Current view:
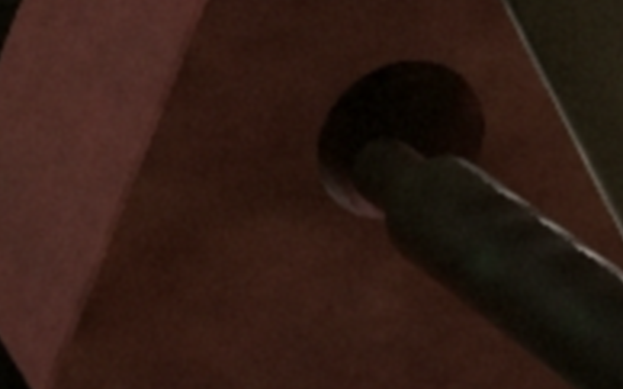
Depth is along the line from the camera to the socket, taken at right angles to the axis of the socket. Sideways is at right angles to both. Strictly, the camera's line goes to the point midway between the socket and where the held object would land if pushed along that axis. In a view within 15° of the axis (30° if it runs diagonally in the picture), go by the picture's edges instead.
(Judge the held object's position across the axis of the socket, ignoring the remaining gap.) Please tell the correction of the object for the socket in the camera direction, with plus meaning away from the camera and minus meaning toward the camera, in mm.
+2.6 mm
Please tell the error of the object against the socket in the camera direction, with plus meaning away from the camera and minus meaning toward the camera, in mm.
-2.6 mm
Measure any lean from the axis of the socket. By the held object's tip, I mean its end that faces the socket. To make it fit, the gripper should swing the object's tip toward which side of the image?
Right
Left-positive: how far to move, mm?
-2.8 mm
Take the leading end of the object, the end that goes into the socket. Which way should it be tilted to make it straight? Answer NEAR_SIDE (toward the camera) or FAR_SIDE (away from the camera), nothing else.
NEAR_SIDE
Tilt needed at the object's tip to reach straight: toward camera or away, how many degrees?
Toward, 9°
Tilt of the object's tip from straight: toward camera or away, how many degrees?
Away, 9°
